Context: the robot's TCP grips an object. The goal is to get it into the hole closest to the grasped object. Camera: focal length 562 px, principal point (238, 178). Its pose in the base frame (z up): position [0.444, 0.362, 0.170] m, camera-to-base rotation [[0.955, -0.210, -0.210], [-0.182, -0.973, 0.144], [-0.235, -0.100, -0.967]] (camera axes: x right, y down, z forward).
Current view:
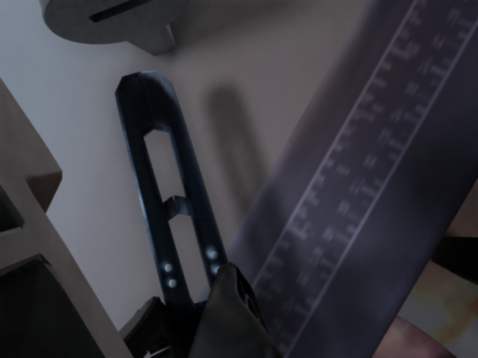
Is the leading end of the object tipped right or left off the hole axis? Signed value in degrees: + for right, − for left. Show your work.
Leading end at (138, 73)
50 mm back along its center line: (177, 209)
If it were straight, that would be at (176, 210)
The difference has a component of 1.2 px right
At about 3.03 px/mm, that's 1.2 / 3.03 = 0.4 mm
Its tail end leans asin(0.4 / 50) = 0° that way
Answer: 0

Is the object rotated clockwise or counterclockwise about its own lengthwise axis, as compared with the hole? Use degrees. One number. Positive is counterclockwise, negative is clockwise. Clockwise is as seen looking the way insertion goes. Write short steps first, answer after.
Across its leading end, its midline runs from (119, 77) to (157, 70)
Matched to the hole, that would run from (121, 80) to (156, 66)
So it's rolled about 25° clockwise
Answer: -25

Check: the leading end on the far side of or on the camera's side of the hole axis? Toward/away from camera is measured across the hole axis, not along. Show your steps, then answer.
Leading end at (138, 73), hole at (120, 8)
Gap along the axis ≈ 17.4 mm
Pushed straight in, it lands at (126, 28)
Its miss has a component of 20.8 px away from the camera
Scale that way ≈ 1.43 px/mm
Offset = 20.8 / 1.43 = 14.5 mm
Answer: Far side

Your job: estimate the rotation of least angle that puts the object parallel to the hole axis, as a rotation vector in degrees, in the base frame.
[2, 0, -1]

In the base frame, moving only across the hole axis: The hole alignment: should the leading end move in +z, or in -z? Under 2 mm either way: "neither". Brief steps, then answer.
Move right ≈ -0.2 mm, along [0.94, 0.10, -0.32]
Move away from the camera ≈ -14.6 mm, along [-0.32, -0.03, -0.95]
z: -0.2 × -0.32 + -14.6 × -0.95 = 13.9 mm
Answer: +z

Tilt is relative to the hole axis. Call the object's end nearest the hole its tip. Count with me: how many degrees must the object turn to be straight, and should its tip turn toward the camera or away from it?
2 degrees, toward the camera.

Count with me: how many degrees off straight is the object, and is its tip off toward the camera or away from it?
2 degrees, away from the camera.

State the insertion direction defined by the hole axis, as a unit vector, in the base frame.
[-0.10, 0.99, 0.00]

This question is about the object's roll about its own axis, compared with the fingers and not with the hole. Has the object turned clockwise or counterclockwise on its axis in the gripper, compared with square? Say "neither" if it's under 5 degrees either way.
Clockwise

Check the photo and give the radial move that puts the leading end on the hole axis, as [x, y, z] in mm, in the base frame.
[4.4, 0.4, 13.9]
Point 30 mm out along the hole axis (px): (143, 92)
